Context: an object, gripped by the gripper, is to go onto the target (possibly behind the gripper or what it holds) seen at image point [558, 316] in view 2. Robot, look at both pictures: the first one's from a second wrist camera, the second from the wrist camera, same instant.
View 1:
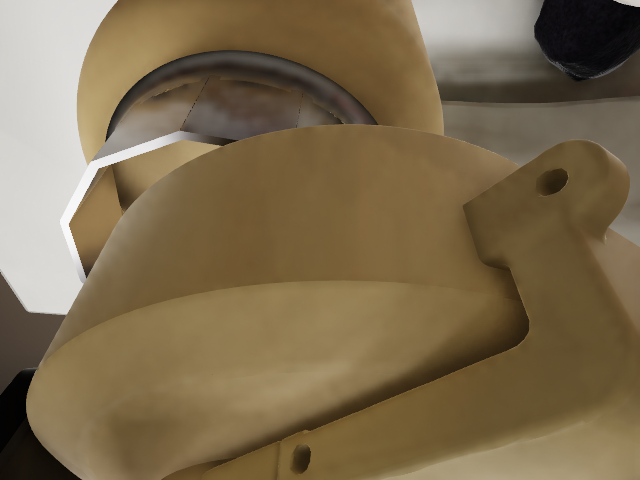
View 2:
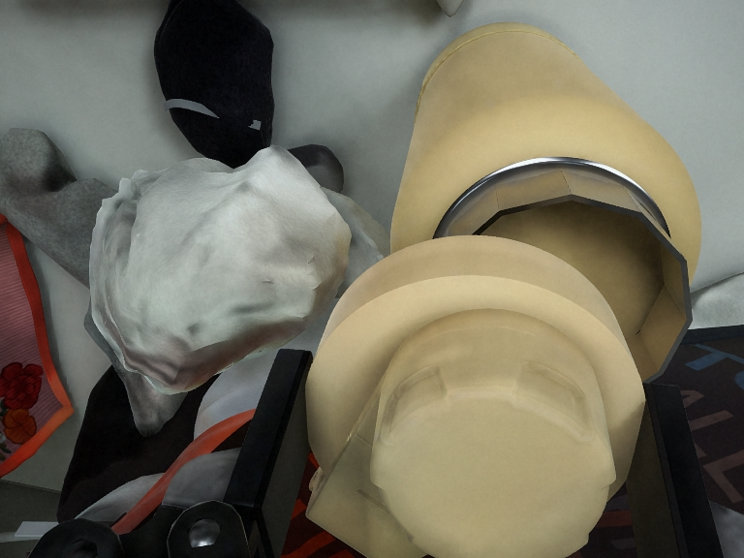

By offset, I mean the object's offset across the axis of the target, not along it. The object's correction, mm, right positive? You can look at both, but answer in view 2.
23 mm

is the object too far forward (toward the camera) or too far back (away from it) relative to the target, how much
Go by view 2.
too far back, 2 mm
